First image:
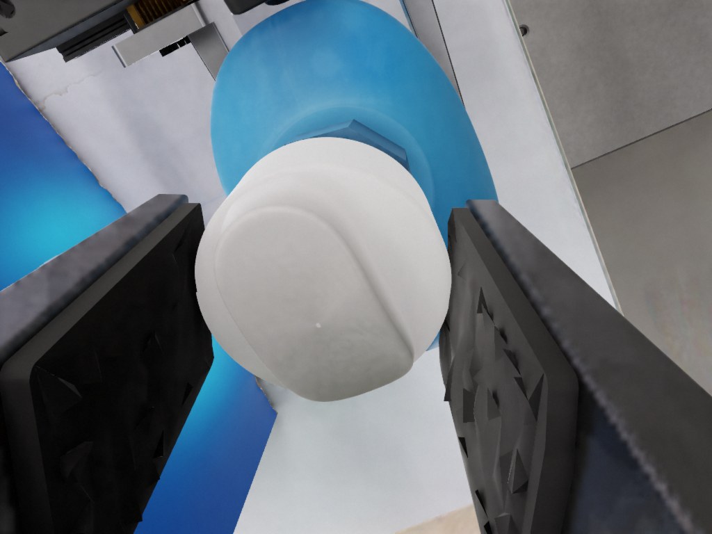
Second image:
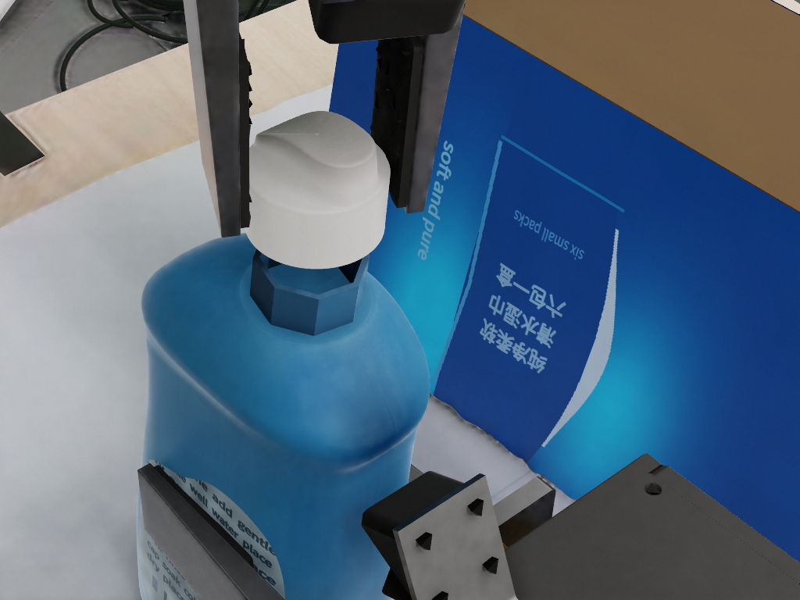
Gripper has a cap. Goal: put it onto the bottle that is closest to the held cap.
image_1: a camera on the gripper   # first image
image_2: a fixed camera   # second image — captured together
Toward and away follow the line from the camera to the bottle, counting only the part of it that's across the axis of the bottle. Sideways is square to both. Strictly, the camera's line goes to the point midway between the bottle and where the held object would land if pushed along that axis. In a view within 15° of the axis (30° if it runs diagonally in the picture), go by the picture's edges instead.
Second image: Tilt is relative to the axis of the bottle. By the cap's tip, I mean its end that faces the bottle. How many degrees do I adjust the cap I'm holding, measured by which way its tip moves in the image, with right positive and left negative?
-5°
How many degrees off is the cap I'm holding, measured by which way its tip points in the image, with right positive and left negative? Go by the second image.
5°
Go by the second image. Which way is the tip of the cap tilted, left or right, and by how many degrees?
Right, 5 degrees
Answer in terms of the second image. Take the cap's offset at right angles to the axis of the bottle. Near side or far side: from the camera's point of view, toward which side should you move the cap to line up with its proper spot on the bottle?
Near side
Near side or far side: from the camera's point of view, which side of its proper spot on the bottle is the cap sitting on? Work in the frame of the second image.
Far side
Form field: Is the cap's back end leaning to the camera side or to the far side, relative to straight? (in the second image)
The back end leans 4° to the far side.
